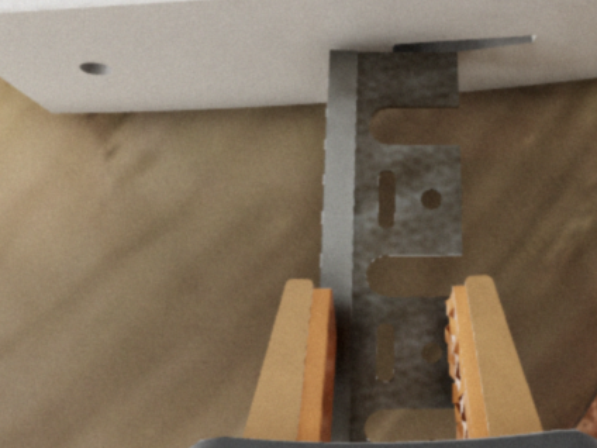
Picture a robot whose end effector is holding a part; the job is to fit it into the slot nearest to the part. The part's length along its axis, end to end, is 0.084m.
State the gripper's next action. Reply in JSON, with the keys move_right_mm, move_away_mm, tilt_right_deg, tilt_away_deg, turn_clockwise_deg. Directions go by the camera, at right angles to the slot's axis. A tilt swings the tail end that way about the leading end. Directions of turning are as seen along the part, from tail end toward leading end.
{"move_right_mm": 14.2, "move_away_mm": 7.0, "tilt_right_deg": 5, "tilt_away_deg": 1, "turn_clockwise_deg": 0}
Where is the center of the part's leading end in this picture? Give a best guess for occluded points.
(393, 53)
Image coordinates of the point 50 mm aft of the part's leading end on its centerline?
(390, 319)
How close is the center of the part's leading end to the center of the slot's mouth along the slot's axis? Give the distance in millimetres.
2.6 mm
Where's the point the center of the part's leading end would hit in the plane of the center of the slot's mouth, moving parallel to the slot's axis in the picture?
(391, 41)
